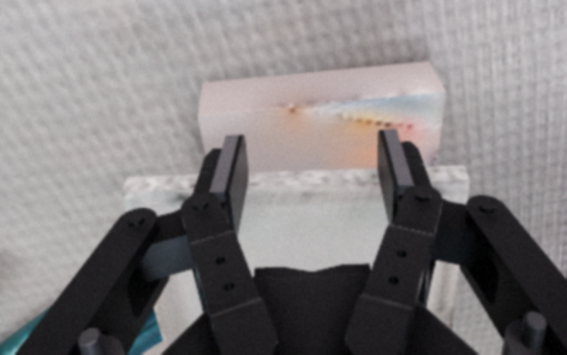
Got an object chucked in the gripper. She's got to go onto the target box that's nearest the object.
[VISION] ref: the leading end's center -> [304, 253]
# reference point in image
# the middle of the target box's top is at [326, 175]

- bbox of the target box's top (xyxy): [195, 91, 447, 247]
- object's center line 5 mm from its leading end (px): [303, 262]
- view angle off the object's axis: 49.9 deg
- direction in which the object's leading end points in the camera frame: [-0.02, -0.51, 0.86]
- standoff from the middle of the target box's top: 44.8 mm
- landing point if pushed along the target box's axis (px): [297, 184]
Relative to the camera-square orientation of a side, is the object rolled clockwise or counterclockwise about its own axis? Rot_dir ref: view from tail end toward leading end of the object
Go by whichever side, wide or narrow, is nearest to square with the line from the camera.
counterclockwise
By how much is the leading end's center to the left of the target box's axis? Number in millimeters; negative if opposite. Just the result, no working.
16.1
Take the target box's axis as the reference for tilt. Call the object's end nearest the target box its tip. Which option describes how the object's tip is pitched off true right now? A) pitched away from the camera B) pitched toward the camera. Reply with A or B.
A
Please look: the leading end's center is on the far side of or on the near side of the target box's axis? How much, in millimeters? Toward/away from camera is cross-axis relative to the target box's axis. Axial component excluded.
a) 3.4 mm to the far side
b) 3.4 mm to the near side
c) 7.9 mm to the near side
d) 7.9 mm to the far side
a
